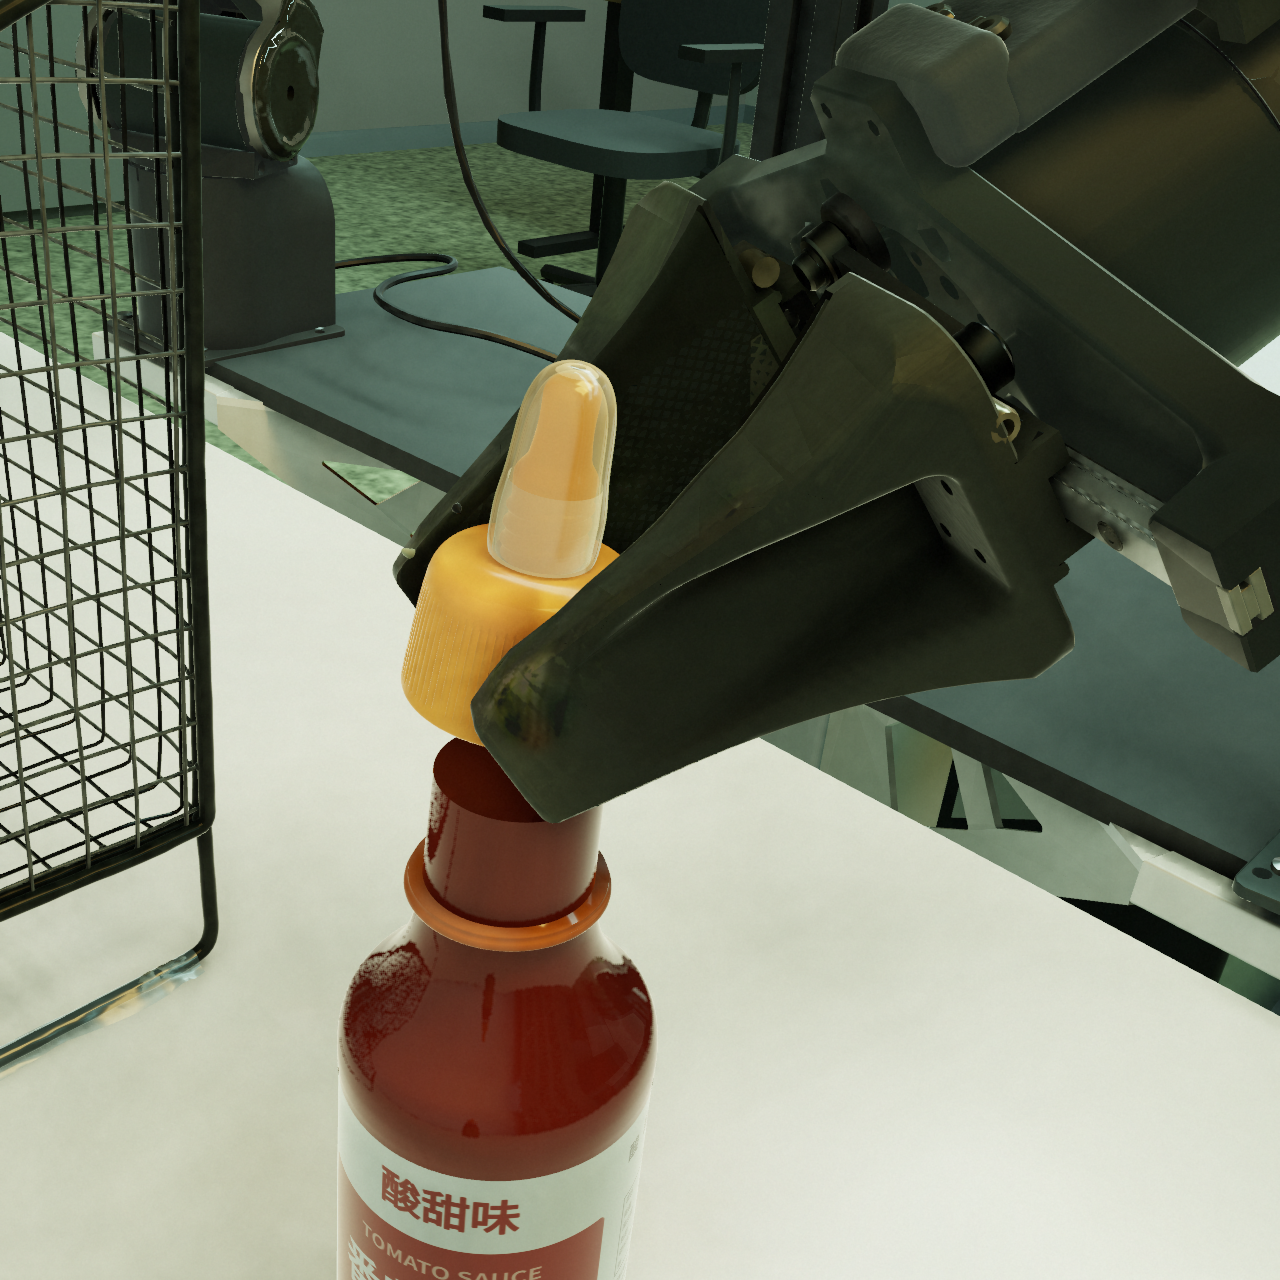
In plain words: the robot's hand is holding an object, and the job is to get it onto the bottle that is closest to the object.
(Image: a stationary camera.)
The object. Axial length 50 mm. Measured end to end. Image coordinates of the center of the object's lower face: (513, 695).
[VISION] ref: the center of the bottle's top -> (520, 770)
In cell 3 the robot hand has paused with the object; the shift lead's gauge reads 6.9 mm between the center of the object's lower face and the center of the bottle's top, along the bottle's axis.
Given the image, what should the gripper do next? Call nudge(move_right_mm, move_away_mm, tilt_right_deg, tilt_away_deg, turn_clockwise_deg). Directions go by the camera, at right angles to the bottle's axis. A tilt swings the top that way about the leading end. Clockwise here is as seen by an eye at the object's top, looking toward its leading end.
nudge(1.7, -8.9, -6, -2, 0)
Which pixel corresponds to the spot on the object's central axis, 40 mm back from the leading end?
(564, 435)
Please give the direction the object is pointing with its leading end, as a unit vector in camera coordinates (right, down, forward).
[-0.21, 0.87, 0.44]
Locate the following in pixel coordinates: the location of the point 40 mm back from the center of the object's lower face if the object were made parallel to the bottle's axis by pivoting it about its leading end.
(530, 434)
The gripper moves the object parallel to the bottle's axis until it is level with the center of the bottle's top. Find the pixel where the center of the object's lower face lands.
(510, 735)
